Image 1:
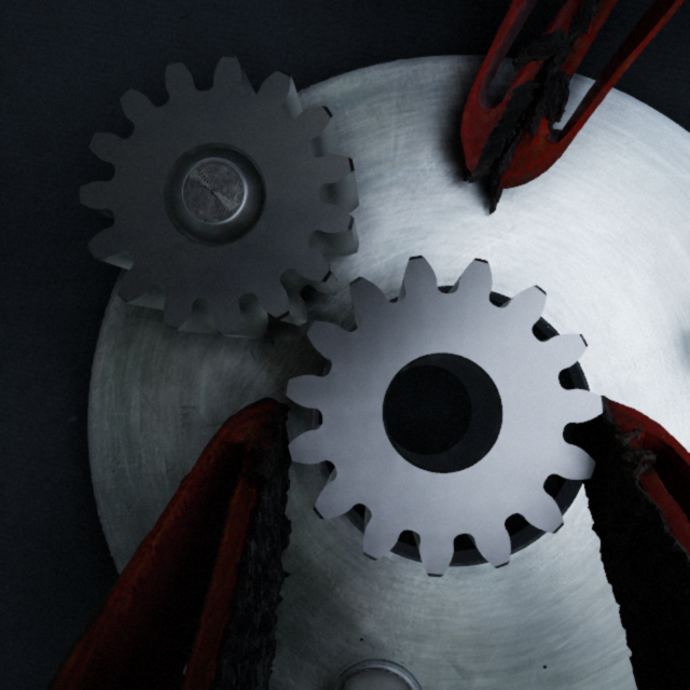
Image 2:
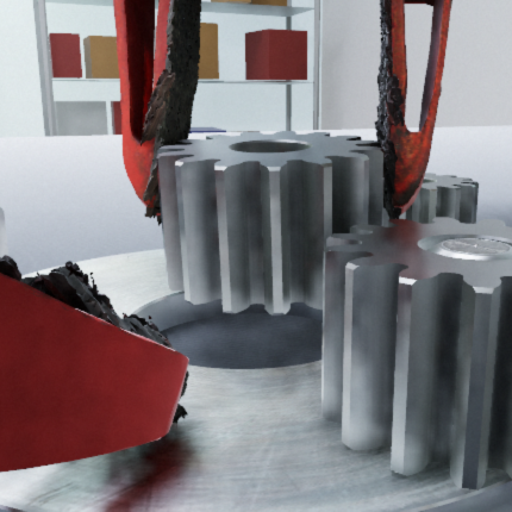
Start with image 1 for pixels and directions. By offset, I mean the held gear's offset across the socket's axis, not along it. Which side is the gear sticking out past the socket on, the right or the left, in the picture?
left
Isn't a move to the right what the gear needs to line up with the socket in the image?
Yes
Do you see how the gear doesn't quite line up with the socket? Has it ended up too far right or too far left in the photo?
It's ended up too far left.
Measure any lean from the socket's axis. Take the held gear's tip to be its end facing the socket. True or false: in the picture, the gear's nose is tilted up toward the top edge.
False
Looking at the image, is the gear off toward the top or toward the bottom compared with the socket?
It's off toward the top of the image.
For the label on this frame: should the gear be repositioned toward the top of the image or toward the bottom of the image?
Bottom
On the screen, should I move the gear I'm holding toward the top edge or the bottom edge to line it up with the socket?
bottom
